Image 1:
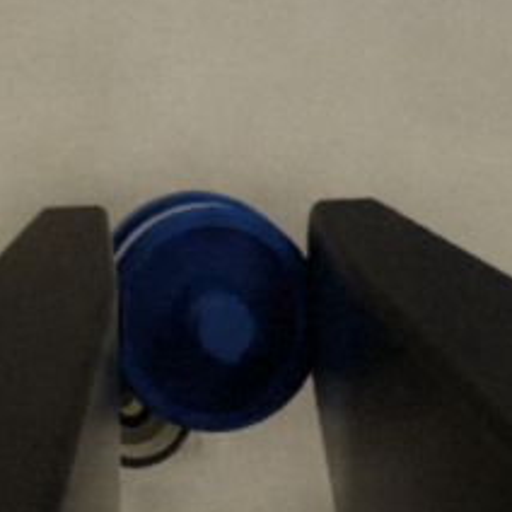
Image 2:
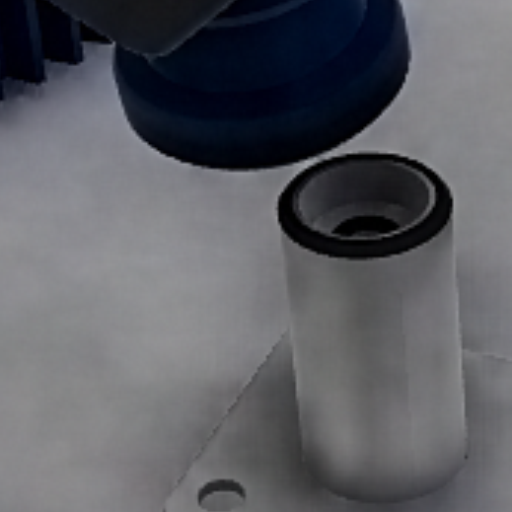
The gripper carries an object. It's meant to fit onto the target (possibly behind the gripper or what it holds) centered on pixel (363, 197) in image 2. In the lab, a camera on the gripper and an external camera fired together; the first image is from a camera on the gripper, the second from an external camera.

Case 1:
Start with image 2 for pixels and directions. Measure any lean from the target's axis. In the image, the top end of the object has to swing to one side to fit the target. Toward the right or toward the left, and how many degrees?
Toward the right, 6°
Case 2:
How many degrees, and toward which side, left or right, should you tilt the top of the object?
6 degrees, right
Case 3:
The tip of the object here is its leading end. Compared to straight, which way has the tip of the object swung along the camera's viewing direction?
Away from the camera
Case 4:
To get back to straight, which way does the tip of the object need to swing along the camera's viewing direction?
Toward the camera
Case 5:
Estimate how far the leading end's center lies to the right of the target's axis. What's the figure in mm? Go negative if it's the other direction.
-4.2
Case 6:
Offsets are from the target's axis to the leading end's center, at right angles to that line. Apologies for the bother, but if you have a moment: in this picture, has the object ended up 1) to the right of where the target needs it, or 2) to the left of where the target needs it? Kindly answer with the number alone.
2
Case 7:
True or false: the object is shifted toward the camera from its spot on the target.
False
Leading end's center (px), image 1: [194, 297]
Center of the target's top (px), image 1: [138, 407]
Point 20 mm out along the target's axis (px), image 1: [210, 459]
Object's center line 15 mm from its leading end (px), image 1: [214, 318]
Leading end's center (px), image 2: [266, 77]
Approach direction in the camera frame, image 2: [0.11, 0.90, 0.43]
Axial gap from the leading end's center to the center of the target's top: 2.7 mm
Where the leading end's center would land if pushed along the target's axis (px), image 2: [271, 123]
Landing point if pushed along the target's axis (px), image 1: [184, 294]
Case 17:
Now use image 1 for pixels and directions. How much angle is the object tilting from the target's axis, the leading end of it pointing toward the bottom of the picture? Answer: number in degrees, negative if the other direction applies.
1
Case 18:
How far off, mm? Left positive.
-3.4 mm
